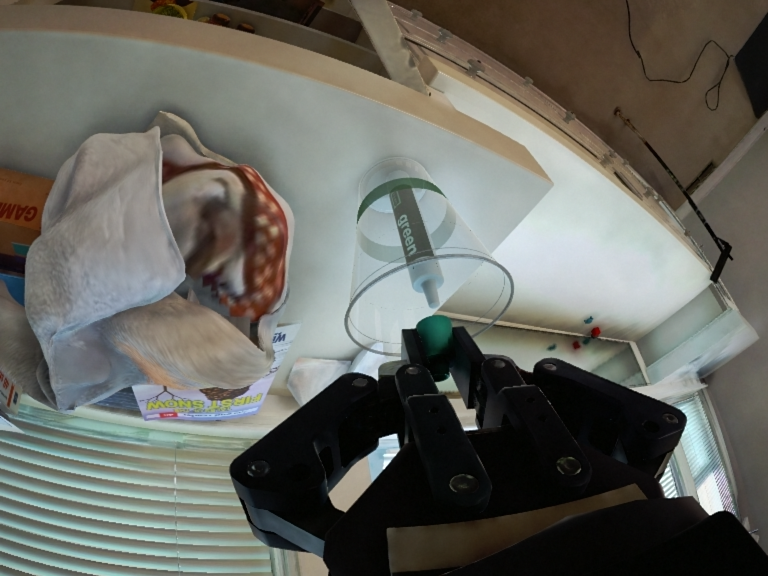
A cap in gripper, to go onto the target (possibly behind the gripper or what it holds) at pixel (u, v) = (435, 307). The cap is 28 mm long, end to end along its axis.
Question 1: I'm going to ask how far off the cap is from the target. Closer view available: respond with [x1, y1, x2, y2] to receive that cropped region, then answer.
[360, 220, 500, 360]
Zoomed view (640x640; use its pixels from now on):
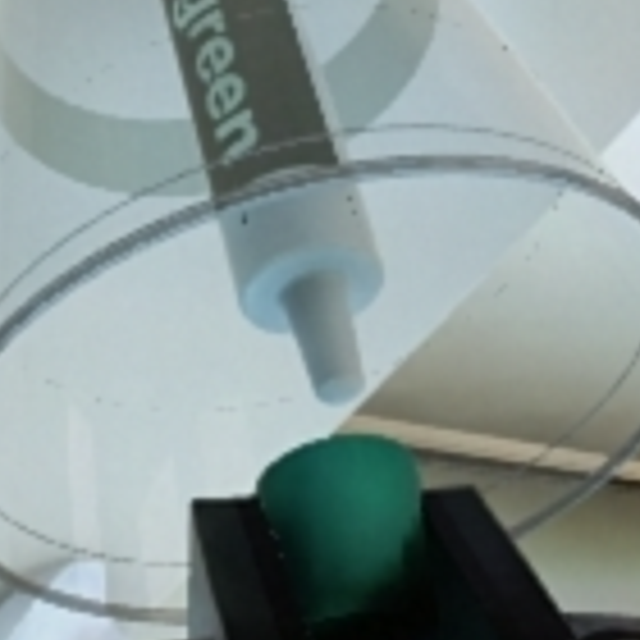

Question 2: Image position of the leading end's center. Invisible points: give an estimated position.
x=334, y=475

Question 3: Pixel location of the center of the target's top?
x=344, y=400

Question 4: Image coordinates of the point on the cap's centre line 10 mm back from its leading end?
x=343, y=561

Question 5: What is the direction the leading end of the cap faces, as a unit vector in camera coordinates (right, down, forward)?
[-0.01, -0.80, 0.60]

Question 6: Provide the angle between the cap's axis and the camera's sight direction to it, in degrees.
59.2°

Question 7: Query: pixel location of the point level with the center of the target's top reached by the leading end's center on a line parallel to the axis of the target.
x=302, y=361

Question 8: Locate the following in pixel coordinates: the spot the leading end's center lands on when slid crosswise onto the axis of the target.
x=376, y=511

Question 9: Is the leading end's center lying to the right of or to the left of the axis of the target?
left

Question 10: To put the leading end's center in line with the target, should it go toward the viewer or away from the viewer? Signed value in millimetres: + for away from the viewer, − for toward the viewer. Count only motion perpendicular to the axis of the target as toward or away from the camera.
10.1

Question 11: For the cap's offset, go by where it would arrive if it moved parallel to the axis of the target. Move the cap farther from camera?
Yes

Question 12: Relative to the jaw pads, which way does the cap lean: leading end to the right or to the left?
right

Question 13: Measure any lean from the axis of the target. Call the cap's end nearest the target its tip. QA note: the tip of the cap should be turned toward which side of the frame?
Left
